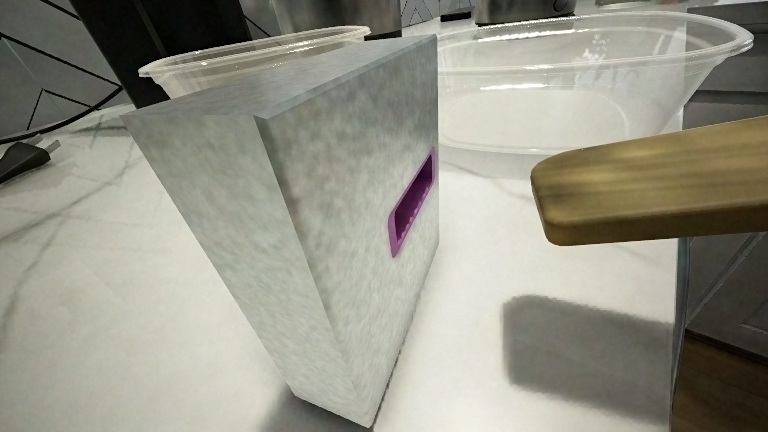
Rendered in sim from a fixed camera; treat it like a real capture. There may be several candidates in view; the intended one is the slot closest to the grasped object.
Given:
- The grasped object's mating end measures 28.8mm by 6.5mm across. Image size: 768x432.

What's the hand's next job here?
Tilt the grasped object's tail end 14° down in the image and 6° away from the camera, pivoting on its leading end. Shift the grasped object 2.4 mm down in the image. Then guide it straight in.
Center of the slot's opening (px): [416, 194]
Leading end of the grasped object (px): [532, 196]
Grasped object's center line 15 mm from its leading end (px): [614, 185]
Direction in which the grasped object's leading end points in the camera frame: [-0.87, 0.10, 0.48]
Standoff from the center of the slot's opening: 27.1 mm
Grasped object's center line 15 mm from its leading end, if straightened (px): [611, 203]
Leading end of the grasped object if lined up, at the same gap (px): [530, 206]
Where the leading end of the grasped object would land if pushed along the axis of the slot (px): [417, 185]
